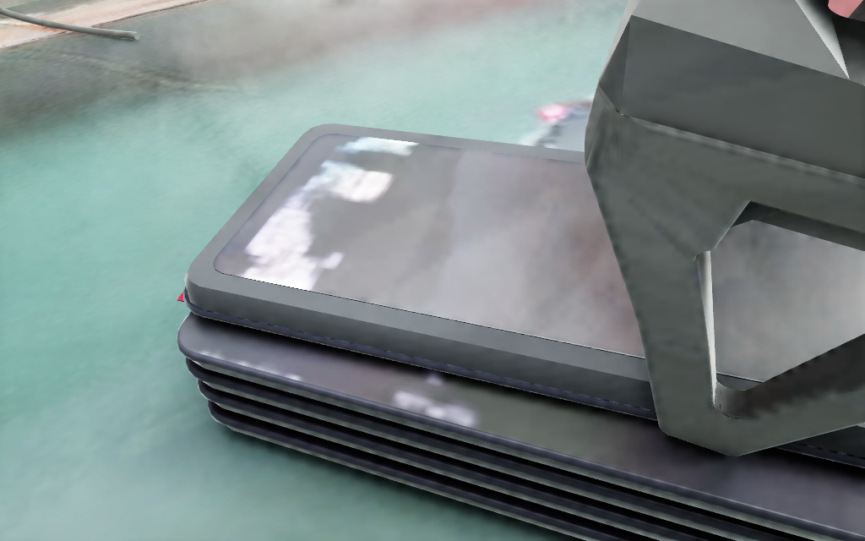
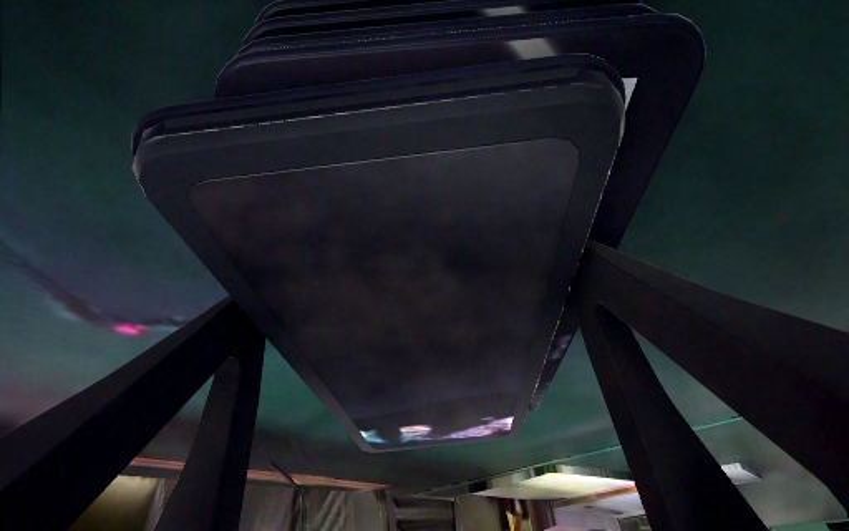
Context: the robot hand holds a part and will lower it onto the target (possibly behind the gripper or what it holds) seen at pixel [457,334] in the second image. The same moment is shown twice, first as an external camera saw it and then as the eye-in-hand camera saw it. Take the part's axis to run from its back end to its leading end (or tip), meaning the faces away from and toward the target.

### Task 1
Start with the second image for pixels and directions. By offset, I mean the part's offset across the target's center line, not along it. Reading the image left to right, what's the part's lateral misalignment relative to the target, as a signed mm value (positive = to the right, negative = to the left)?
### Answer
-10.8 mm
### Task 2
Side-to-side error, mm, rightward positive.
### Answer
-10.8 mm
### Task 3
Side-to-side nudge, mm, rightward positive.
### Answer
10.8 mm
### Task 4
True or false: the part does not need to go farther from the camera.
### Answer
True
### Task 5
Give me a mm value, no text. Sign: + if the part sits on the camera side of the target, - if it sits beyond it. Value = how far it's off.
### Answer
-2.8
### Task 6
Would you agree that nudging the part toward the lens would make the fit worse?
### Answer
No
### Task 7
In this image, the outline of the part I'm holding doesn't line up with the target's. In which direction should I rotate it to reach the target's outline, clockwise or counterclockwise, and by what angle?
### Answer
Clockwise, 2°.
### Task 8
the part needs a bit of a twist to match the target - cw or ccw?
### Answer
cw
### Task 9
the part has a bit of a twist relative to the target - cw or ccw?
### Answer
ccw
